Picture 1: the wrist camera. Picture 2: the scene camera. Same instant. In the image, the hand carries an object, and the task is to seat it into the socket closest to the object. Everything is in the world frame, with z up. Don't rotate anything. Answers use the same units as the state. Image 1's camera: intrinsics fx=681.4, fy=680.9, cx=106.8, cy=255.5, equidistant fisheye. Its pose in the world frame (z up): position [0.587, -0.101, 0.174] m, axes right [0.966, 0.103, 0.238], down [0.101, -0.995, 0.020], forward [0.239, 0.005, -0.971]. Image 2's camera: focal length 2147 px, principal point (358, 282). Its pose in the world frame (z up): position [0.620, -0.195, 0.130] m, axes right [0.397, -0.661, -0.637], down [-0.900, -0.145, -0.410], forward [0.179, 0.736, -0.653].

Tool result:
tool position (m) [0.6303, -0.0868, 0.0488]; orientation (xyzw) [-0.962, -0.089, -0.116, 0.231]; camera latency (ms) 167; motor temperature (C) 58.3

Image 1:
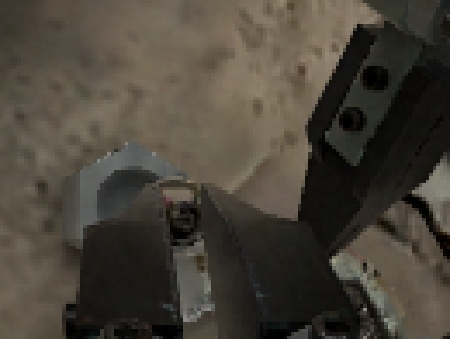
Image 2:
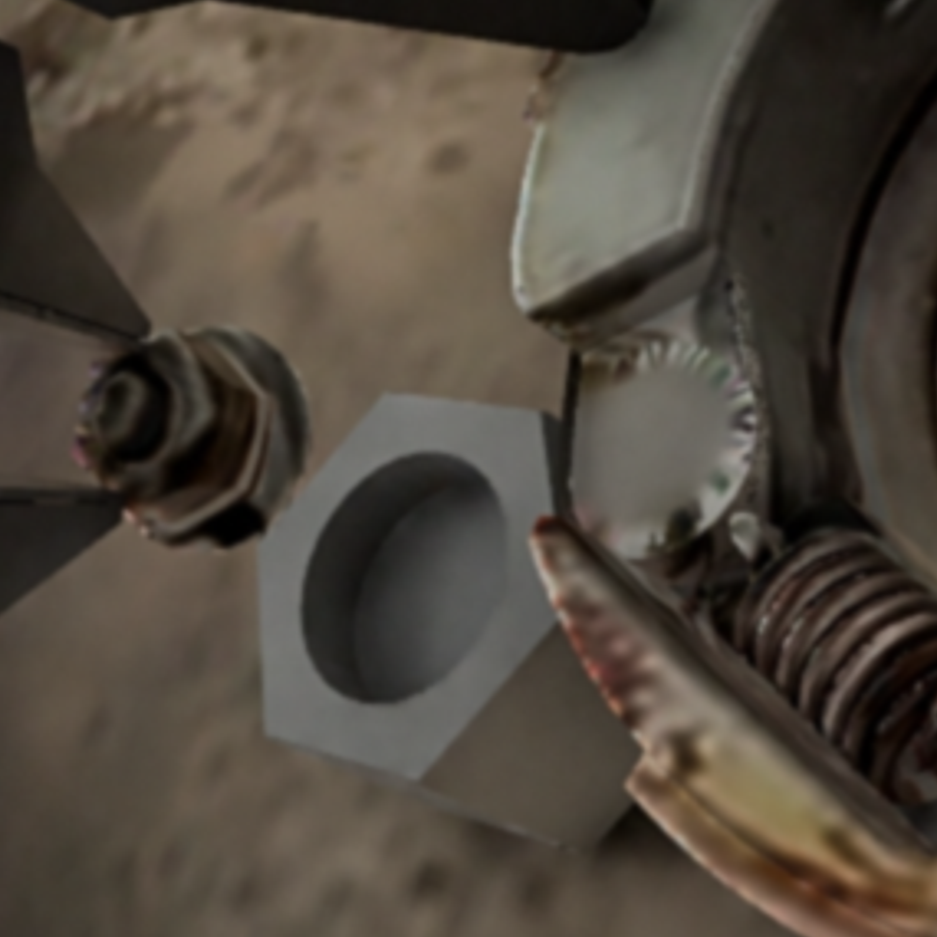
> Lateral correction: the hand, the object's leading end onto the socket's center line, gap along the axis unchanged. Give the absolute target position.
[0.6283, -0.0849, 0.0488]

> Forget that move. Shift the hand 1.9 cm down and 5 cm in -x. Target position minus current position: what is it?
[-0.0500, 0.0000, -0.0190]
